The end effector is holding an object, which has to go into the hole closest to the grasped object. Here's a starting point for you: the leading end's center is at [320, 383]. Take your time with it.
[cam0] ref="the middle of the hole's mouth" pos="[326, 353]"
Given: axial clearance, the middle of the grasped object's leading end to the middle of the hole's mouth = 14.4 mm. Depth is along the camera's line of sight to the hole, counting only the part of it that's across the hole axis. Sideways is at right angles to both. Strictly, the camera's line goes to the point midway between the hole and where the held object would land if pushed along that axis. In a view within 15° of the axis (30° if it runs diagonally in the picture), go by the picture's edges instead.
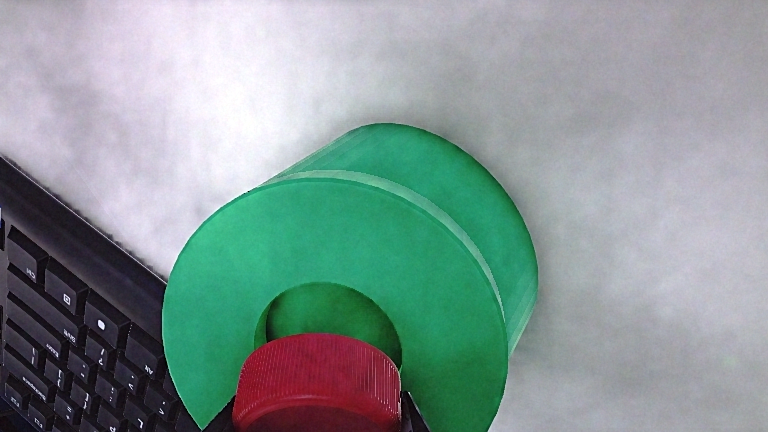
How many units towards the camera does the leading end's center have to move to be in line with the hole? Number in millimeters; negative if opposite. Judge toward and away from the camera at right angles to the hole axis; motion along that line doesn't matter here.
-2.5

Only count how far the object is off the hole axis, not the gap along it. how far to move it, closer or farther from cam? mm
farther, 2.5 mm

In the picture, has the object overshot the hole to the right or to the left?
It has overshot to the right.

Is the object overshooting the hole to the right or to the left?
right

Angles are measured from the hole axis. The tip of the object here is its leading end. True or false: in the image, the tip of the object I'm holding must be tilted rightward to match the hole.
True

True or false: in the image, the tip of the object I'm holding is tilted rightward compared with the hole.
False

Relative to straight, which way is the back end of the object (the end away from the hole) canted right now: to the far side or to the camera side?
Far side

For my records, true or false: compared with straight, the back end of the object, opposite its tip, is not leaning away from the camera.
False

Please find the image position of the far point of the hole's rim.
[297, 411]

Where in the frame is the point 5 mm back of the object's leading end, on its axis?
[318, 406]

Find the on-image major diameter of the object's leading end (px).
160

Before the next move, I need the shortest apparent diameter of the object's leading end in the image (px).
92

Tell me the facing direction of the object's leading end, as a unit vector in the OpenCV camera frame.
[-0.01, -0.64, 0.77]

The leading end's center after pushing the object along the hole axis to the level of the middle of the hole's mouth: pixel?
[338, 347]
